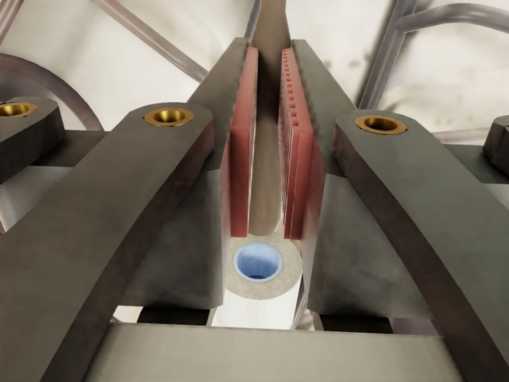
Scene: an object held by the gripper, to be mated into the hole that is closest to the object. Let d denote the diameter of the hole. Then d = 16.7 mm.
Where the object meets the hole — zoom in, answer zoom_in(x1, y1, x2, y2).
zoom_in(130, 50, 410, 330)
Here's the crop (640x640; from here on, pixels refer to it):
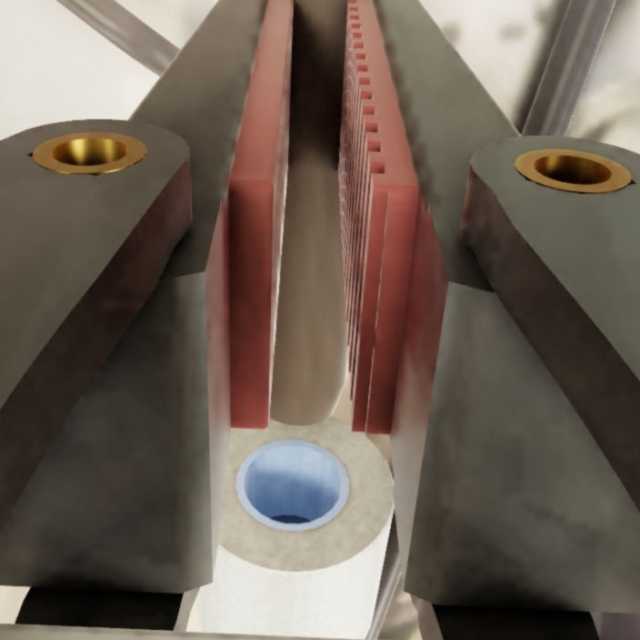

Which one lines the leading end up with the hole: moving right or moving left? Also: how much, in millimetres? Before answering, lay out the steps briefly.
Leading end at (297, 410), hole at (292, 483)
Gap along the axis ≈ 16.2 mm
Pushed straight in, it lands at (293, 474)
Its miss has a component of 0.0 px left
Scale that way ≈ 5.78 px/mm
Offset = 0.0 / 5.78 = 0.0 mm
Answer: 0.0 mm

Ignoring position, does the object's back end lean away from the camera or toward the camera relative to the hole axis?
away

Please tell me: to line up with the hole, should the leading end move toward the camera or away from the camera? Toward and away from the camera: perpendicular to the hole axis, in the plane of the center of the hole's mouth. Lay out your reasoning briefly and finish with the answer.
Leading end at (297, 410), hole at (292, 483)
Gap along the axis ≈ 16.2 mm
Pushed straight in, it lands at (293, 474)
Its miss has a component of 9.1 px away from the camera
Scale that way ≈ 4.61 px/mm
Offset = 9.1 / 4.61 = 2.0 mm
Answer: toward

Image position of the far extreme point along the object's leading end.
(298, 391)

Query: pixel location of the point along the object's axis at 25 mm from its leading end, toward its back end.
(305, 267)

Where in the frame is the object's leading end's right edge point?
(335, 413)

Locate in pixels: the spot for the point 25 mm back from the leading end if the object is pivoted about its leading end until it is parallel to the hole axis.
(304, 290)

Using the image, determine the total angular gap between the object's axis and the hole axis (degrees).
15
